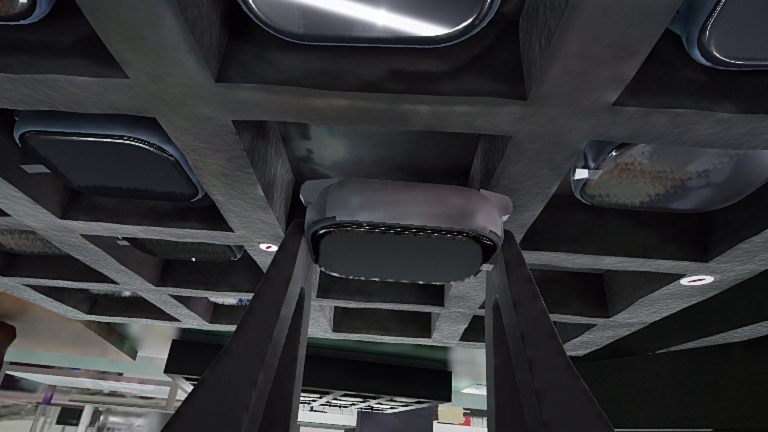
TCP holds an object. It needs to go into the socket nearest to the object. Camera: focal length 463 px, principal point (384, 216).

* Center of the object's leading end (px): (402, 208)
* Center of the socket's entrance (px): (372, 196)
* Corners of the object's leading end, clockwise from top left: (322, 169), (494, 182), (463, 238), (328, 228)
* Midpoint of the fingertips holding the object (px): (401, 234)
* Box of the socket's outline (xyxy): [228, 116, 513, 247]
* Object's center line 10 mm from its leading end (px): (400, 244)
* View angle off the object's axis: 63 degrees
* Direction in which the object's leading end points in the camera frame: [0.05, -0.90, 0.44]
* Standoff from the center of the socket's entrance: 3.6 mm
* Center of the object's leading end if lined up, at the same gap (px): (371, 208)
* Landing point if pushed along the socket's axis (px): (402, 195)

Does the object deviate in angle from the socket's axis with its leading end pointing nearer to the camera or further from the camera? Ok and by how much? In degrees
0 degrees

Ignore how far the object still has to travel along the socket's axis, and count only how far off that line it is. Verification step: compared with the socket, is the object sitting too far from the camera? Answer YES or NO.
NO

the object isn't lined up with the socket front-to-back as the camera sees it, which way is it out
forward, toward the camera

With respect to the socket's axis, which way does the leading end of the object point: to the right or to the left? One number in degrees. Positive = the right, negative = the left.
-1
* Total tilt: 1 degree
